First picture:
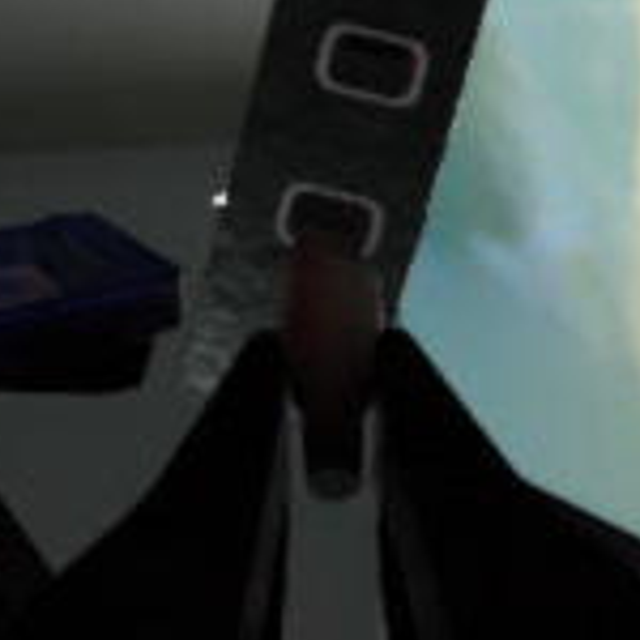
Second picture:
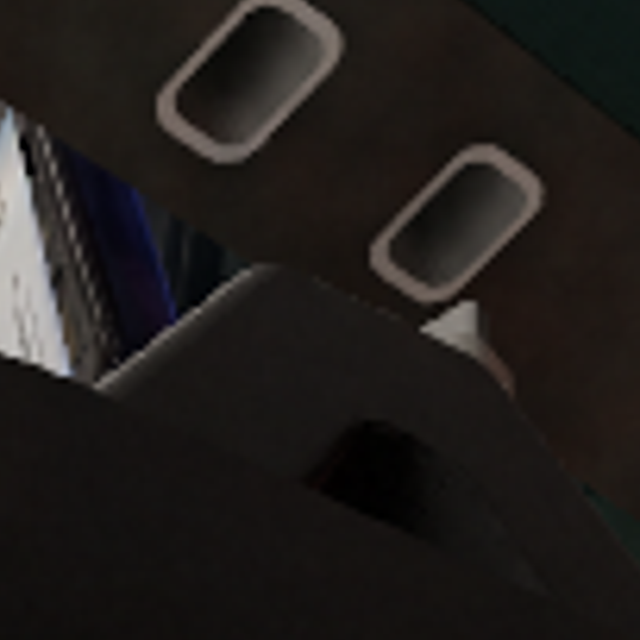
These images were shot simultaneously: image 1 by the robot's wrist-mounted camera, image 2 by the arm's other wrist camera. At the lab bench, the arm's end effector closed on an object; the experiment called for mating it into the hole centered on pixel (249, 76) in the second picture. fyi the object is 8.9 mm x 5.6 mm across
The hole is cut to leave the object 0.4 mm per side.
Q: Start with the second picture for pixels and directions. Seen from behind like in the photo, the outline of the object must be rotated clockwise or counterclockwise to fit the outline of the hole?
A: counterclockwise
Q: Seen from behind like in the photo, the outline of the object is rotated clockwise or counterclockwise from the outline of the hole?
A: clockwise
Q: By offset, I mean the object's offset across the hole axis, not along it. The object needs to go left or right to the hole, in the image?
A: Left
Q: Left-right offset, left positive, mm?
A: -3.5 mm
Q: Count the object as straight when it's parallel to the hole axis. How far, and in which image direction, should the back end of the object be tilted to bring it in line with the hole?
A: 14.4° to the right
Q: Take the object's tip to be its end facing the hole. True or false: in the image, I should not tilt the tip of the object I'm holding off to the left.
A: False
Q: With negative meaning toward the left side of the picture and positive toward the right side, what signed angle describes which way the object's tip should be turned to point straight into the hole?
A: -14.4°
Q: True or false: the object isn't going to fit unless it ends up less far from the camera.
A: True
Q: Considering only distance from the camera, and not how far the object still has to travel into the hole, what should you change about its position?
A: Move it closer to the camera
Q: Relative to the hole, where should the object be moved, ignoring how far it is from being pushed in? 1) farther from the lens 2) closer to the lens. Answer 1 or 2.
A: 2
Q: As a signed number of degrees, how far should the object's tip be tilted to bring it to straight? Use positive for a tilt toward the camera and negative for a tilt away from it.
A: +9.7°
